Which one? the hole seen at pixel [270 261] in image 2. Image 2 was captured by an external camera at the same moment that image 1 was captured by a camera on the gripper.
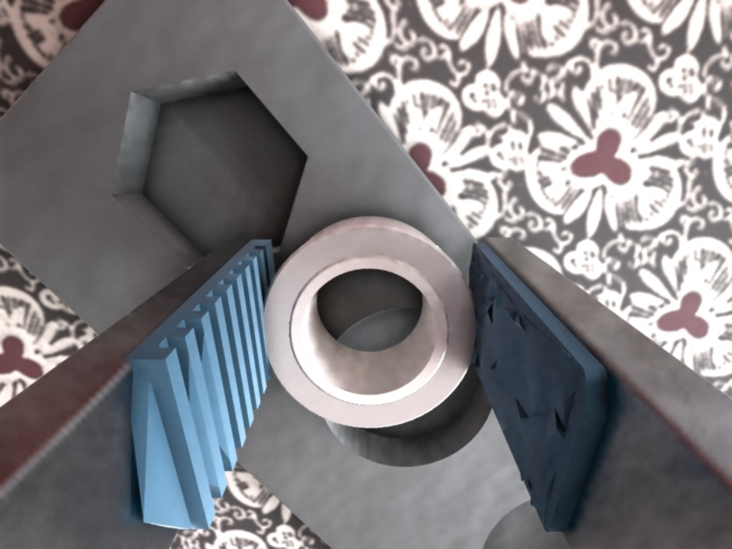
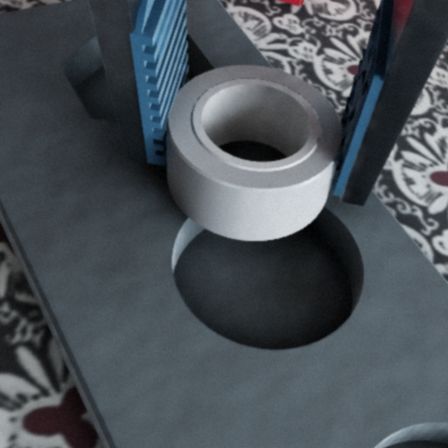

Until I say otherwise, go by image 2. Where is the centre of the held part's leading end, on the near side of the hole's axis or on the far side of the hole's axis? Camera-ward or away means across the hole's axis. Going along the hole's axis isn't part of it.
far side
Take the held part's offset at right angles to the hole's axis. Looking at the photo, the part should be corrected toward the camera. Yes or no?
Yes
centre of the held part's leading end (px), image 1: (369, 302)
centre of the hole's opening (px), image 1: (406, 391)
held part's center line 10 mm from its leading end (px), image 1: (369, 317)
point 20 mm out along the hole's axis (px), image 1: (418, 447)
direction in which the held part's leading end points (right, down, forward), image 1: [0.02, -0.23, 0.97]
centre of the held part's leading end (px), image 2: (249, 176)
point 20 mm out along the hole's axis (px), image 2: (283, 207)
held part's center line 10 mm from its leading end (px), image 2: (253, 148)
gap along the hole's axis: 0.5 mm
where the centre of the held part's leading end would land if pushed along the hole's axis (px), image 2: (249, 177)
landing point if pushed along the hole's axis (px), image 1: (369, 302)
